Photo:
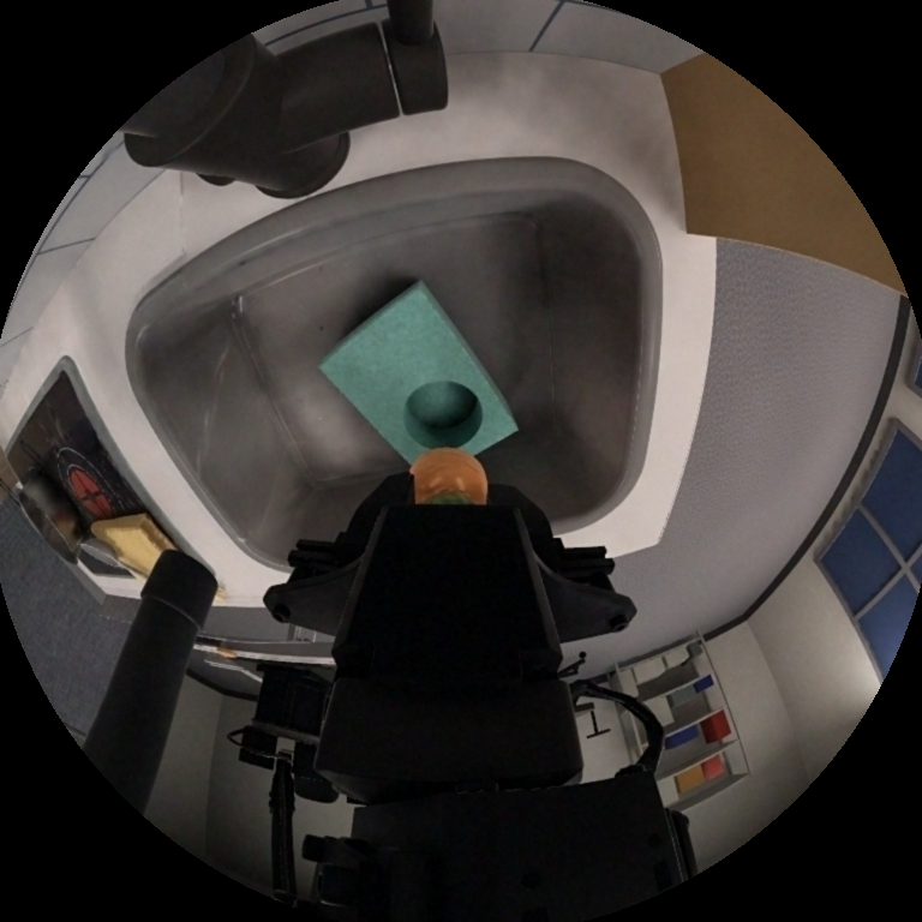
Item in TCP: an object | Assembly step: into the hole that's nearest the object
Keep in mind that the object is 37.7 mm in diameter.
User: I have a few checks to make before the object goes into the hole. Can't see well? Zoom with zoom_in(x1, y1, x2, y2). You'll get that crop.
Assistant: zoom_in(320, 360, 510, 550)
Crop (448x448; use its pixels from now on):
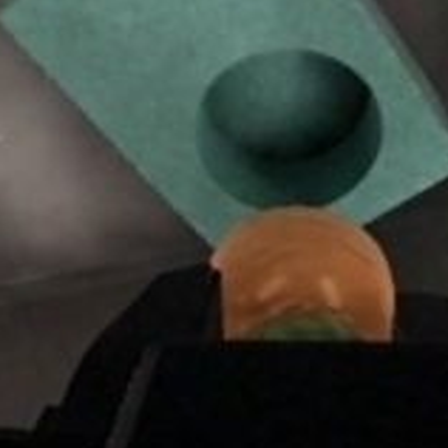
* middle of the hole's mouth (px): (288, 134)
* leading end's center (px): (297, 286)
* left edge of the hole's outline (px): (193, 141)
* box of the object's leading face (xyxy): [206, 205, 389, 361]
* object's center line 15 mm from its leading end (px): (300, 328)
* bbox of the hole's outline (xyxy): [194, 48, 382, 213]
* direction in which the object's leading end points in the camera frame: [-0.07, -0.46, 0.89]
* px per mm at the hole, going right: 4.7
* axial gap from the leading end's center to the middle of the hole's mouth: 24.7 mm
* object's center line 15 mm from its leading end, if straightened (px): (301, 337)
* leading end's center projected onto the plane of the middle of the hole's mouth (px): (293, 217)
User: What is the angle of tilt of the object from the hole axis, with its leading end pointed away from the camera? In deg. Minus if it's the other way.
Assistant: 9
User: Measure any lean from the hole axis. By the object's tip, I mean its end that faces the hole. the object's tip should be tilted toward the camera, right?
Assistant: yes
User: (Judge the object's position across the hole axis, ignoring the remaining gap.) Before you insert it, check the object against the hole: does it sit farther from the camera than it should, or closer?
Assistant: Farther
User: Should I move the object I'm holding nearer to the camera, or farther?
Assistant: I should move it nearer.
